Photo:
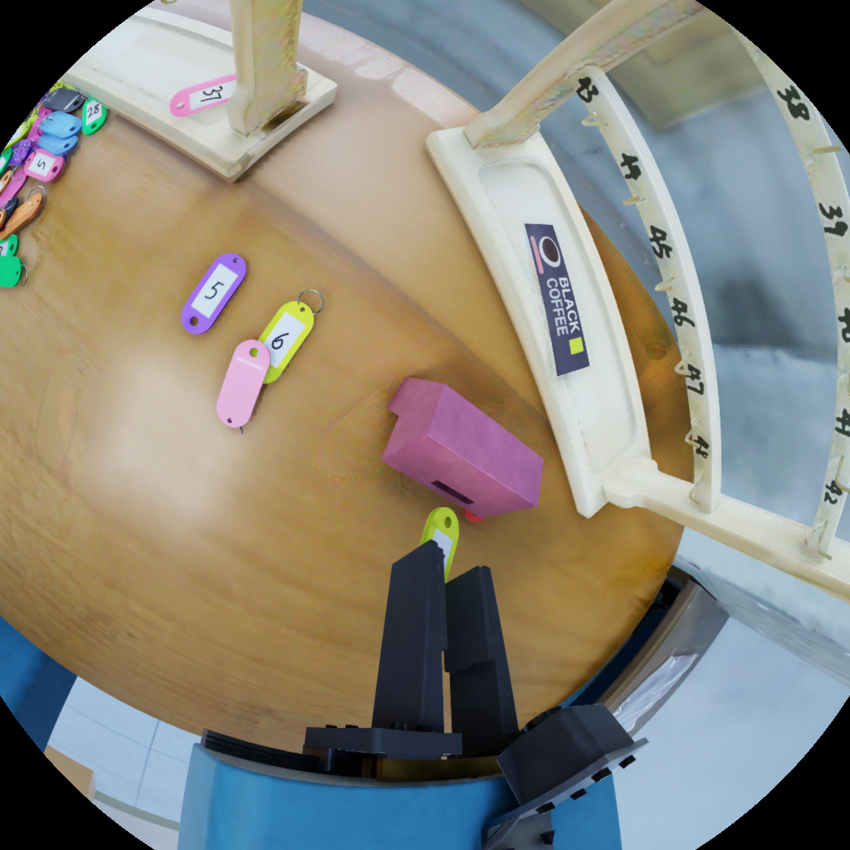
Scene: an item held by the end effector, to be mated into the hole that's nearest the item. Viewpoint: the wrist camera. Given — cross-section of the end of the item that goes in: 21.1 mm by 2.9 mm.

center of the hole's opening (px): (453, 492)
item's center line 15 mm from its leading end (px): (440, 539)
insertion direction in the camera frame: [0.28, -0.79, 0.55]
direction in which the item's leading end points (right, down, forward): [0.27, -0.78, 0.57]
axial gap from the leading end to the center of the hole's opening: 10 mm
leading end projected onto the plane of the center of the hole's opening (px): (454, 490)
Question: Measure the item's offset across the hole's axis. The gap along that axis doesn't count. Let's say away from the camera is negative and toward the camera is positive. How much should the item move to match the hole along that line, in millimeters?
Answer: -3 mm
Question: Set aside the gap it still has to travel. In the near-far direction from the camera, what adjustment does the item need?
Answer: Move it farther from the camera.
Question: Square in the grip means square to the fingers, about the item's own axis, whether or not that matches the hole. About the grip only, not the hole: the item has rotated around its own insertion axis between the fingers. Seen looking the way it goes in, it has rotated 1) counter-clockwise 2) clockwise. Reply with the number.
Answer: 2
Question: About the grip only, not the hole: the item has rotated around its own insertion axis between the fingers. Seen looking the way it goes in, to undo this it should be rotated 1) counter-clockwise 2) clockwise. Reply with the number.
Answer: 1
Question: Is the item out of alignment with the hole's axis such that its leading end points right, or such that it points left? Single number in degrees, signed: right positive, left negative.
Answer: -0.6
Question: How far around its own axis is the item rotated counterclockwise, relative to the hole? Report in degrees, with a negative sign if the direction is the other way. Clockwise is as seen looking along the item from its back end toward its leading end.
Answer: -17.3
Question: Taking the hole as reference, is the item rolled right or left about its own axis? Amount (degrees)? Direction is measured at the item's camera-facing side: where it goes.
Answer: right, 17.3 deg
